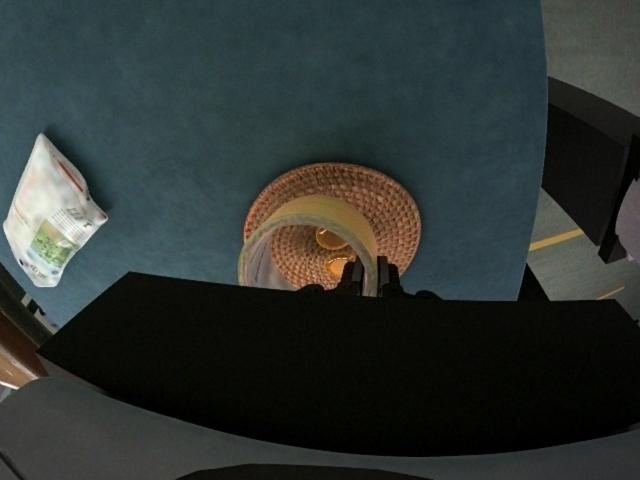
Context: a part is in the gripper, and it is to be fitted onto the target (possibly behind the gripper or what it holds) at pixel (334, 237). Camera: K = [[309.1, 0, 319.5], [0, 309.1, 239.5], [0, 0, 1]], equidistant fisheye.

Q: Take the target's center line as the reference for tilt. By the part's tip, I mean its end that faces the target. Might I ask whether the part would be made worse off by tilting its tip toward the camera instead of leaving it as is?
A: No

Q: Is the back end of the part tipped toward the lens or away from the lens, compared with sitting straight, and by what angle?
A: Toward the lens, 18°

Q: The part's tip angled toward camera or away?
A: away

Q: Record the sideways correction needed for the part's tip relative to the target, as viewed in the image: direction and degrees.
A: Left, 9°

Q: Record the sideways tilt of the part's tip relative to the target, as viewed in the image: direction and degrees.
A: Right, 9°

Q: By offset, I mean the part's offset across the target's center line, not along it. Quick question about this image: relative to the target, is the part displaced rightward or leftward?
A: It's displaced leftward.

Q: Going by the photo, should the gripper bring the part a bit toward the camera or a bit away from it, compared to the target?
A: A bit away from the camera, 3.6 mm.

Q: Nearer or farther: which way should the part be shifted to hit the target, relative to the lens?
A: Farther

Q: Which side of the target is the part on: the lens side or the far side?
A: the lens side
